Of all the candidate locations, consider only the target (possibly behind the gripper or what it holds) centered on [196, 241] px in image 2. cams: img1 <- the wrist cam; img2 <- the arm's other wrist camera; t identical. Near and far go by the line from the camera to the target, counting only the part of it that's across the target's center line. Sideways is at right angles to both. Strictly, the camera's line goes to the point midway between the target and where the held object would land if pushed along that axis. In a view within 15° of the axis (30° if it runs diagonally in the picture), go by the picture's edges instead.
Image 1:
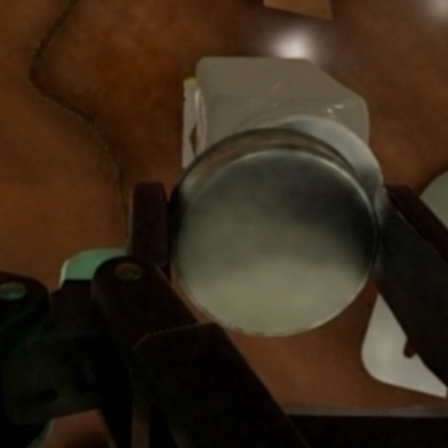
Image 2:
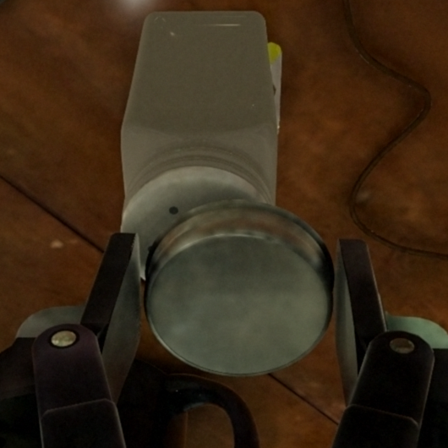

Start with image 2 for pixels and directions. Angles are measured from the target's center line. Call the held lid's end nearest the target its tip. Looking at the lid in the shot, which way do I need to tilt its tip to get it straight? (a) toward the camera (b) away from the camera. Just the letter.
a
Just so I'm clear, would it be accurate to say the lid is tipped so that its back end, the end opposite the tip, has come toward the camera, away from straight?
Yes
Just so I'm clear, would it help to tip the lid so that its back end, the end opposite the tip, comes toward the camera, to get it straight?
No
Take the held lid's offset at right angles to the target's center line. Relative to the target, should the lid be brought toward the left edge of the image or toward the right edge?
It should be brought toward the left edge.
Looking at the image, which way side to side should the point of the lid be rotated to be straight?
Left
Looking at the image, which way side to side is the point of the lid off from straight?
Right
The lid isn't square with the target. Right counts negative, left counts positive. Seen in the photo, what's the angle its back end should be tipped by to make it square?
-2°
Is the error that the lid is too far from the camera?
No
